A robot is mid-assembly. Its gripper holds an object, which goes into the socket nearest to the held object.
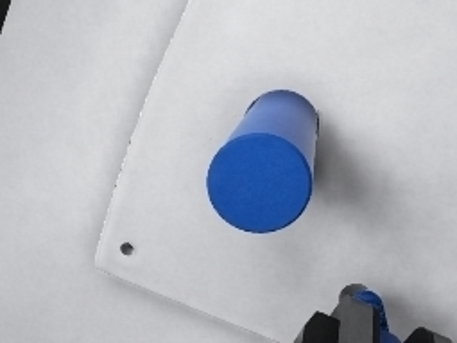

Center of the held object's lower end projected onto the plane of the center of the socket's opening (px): (363, 285)
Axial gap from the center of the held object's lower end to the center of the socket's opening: 0.9 cm
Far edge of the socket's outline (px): (357, 312)
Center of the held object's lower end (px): (365, 304)
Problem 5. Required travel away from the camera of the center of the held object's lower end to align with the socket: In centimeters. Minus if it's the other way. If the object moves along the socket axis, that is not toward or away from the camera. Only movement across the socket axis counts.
+0.4
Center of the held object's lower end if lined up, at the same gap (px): (357, 317)
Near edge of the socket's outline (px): (353, 284)
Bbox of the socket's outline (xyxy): [339, 284, 371, 312]
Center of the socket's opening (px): (355, 298)
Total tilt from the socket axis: 1°
